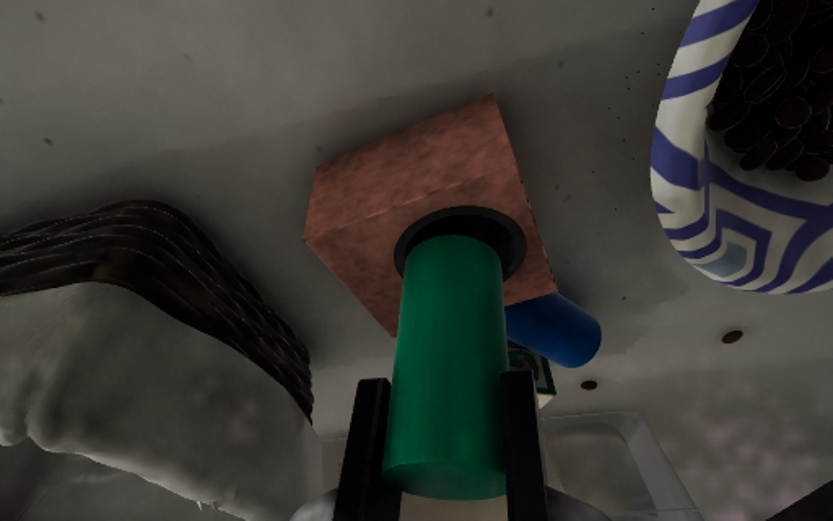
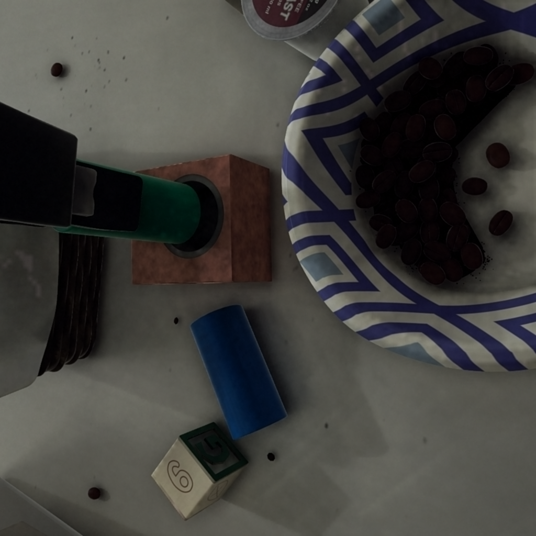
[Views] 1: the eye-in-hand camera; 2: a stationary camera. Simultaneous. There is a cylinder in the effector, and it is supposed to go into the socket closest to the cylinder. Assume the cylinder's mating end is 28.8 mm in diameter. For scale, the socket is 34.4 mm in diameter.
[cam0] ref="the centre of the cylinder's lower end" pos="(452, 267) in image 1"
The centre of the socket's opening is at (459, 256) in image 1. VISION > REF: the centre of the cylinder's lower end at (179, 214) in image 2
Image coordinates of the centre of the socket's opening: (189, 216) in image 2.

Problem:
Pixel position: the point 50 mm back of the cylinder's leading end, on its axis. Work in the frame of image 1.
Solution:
(448, 435)

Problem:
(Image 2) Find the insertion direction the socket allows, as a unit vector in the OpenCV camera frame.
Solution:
[0.50, 0.02, 0.87]

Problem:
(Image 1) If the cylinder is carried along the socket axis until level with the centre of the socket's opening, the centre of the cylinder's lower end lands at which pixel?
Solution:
(451, 257)

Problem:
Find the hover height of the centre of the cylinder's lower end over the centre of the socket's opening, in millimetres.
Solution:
4.3 mm

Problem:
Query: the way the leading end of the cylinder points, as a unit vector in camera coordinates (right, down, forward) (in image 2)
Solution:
[0.59, 0.04, 0.80]

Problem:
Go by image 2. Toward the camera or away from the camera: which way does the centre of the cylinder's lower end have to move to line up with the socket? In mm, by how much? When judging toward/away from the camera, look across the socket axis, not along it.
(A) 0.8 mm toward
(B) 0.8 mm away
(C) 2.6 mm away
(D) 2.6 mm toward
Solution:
D

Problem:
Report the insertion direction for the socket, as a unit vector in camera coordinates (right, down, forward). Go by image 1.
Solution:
[-0.04, -0.74, 0.67]

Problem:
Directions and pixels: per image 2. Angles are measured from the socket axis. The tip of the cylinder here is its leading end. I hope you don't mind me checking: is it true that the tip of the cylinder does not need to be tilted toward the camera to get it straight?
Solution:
Yes

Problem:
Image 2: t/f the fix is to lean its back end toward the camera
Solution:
true

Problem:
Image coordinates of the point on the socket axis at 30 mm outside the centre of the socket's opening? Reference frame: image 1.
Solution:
(472, 340)

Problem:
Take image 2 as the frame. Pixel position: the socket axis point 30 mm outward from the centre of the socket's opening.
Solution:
(145, 208)

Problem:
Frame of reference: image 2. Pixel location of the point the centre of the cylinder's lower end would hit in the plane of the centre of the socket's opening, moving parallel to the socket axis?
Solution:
(185, 214)

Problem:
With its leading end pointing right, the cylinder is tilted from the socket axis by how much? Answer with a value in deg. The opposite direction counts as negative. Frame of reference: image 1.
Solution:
6.6

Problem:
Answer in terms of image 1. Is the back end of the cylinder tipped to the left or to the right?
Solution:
left
